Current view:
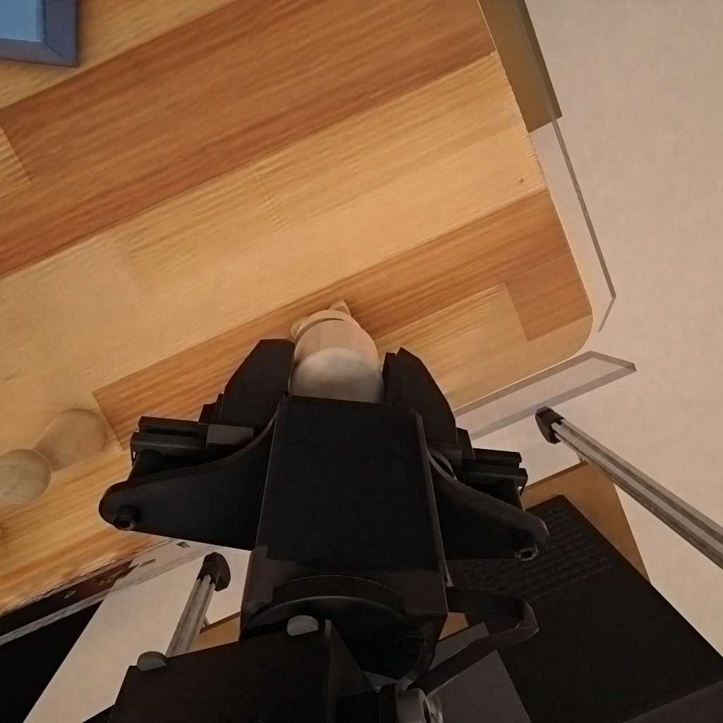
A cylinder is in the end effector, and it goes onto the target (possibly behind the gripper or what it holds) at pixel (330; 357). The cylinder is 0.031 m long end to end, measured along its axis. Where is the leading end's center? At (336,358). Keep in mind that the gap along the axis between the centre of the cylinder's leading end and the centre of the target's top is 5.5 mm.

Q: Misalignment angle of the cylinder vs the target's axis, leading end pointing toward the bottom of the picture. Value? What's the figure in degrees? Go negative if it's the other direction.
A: -10.2
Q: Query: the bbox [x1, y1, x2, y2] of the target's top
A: [289, 317, 370, 396]
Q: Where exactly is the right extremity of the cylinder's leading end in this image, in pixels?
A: (377,358)
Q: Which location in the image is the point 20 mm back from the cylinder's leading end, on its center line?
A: (336,380)
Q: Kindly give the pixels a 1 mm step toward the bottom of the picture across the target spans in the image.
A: 2.8
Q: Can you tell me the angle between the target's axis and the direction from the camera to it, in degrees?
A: 9.9
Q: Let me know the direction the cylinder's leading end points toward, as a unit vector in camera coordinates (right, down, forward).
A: [-0.05, -0.35, 0.94]
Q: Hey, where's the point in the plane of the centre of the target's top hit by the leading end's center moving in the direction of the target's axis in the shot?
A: (335,356)
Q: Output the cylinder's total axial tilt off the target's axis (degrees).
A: 10.2
